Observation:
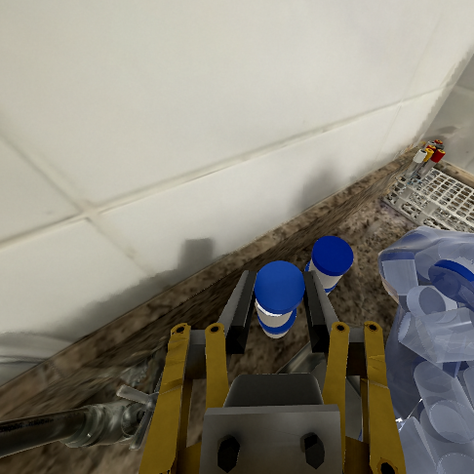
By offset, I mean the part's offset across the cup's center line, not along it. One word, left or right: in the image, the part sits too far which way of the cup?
right
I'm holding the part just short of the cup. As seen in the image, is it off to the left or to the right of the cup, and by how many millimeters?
To the right, 3 mm
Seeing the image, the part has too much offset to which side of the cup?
The right
